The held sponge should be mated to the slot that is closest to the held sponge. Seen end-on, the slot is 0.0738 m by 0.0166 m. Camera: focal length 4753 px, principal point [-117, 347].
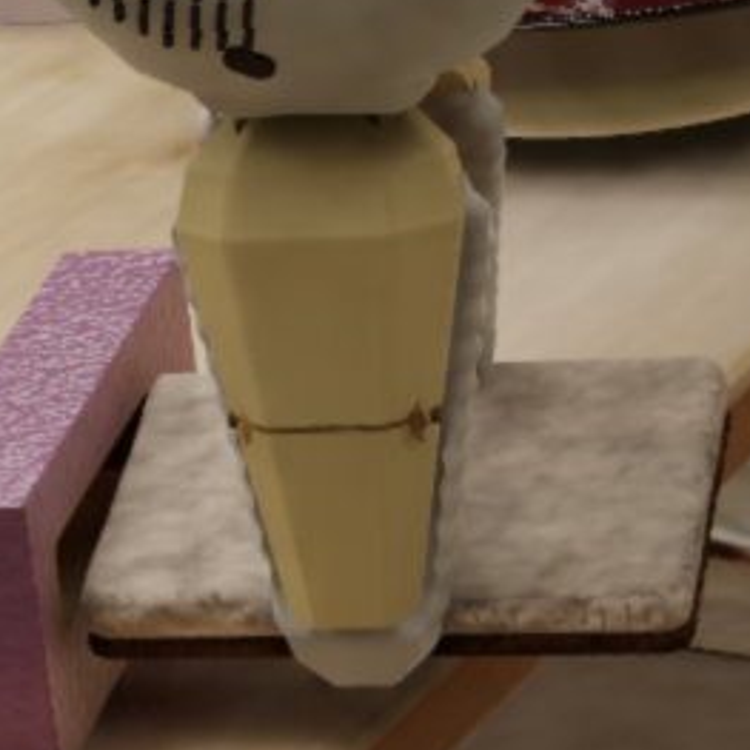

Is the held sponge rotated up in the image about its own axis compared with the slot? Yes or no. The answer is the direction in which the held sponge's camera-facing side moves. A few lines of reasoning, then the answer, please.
Across its leading end, its midline runs from [110, 482] to [122, 542]
Matched to the slot, that would run from [111, 478] to [120, 546]
So it's rolled about 12° down in the image
So: no
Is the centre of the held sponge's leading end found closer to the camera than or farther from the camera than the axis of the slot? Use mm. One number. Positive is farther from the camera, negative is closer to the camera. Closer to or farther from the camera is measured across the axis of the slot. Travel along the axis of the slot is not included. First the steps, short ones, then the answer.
Leading end at [116, 512], slot at [109, 504]
Gap along the axis ≈ 1.8 mm
Pushed straight in, it lands at [106, 512]
Its miss has a component of 2.9 px closer to the camera
Scale that way ≈ 1.47 px/mm
Offset = 2.9 / 1.47 = 2.0 mm
So: -2.0
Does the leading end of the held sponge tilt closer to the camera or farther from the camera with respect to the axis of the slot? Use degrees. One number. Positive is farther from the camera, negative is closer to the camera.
-1
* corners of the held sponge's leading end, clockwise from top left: [145, 374], [157, 434], [84, 658], [71, 597]
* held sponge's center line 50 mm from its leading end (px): [392, 506]
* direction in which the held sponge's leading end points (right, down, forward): [-0.95, 0.03, 0.30]
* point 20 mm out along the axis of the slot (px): [217, 502]
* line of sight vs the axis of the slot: 75°
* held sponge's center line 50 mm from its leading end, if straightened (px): [392, 507]
